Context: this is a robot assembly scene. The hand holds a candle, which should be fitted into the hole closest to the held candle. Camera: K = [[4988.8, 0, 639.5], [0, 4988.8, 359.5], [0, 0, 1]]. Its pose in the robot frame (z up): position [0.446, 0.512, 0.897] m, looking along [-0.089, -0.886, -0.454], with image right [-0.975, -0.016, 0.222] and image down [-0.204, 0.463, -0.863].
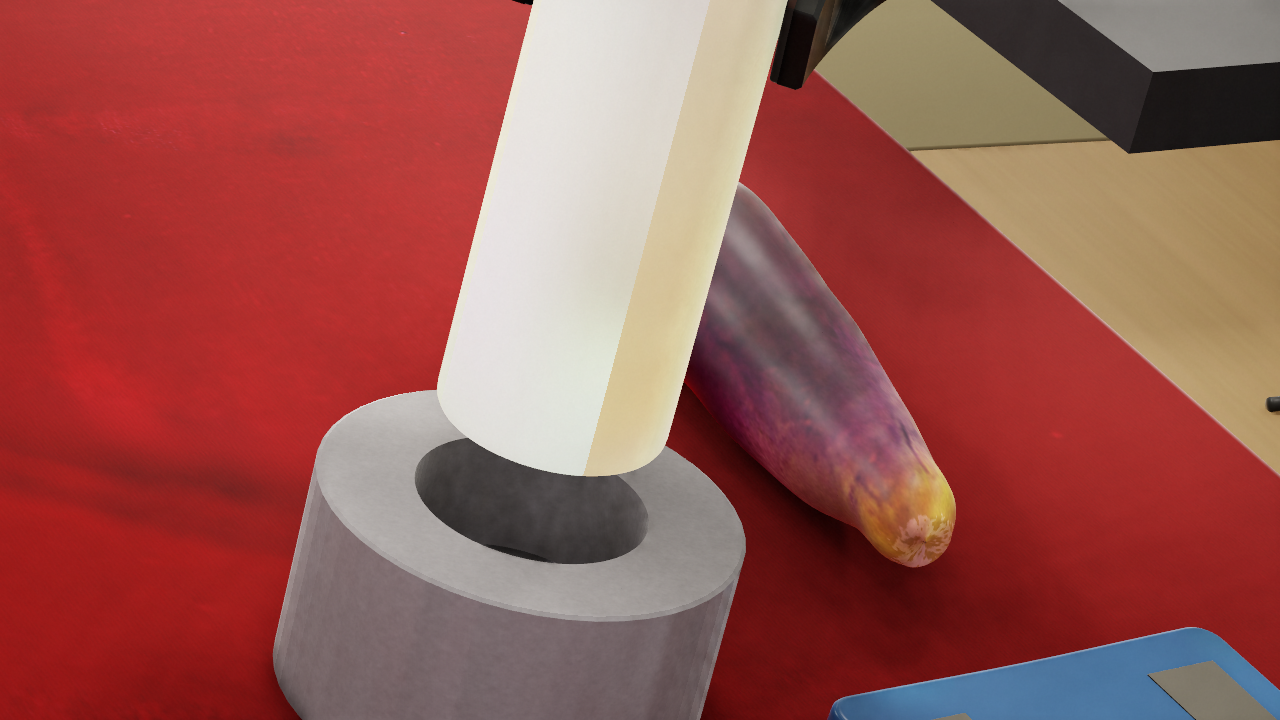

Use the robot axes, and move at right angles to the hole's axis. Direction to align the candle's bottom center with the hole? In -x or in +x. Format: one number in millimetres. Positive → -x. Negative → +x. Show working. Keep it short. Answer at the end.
Move right ≈ 0.4 mm, along [-1.00, 0.08, 0.00]
Move away from the camera ≈ -3.1 mm, along [-0.08, -1.00, 0.00]
x: 0.4 × -1.0 + -3.1 × -0.08 = -0.2 mm
So: +0.2
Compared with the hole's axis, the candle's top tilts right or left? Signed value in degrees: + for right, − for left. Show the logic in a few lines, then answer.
Bottom at (550, 417)
50 mm back along its center line: (606, 203)
If it were straight, that would be at (604, 203)
The difference has a component of 2.4 px right
At about 4.99 px/mm, that's 2.4 / 4.99 = 0.5 mm
Its top leans asin(0.5 / 50) = 1° that way, so its bottom points left
So: +1
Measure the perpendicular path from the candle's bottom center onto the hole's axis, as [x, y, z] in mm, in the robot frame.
[-0.1, 3.1, 0.0]
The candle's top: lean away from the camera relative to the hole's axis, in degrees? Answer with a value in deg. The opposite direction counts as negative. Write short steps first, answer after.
If it were straight, the candle would be seen about 62° from end-on
It's seen about 63° from end-on
Its top leans 63 - 62 = 1° away from the camera, so its bottom points towards the camera
So: +1
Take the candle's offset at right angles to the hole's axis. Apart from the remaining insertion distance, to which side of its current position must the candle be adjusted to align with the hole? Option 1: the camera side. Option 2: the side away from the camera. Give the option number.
1
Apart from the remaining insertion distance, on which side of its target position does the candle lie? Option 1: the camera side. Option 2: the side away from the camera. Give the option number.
2
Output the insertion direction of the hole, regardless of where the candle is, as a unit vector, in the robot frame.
[0.00, 0.00, -1.00]
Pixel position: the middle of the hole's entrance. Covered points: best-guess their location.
(532, 498)
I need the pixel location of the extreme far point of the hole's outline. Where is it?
(546, 443)
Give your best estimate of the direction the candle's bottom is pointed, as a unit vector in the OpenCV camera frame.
[-0.23, 0.87, 0.44]
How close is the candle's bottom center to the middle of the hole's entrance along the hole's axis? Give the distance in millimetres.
17.7 mm
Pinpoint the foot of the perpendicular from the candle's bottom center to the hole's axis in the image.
(550, 425)
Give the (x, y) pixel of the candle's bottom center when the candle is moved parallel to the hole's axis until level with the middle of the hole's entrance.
(532, 491)
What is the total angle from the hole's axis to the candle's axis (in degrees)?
1°
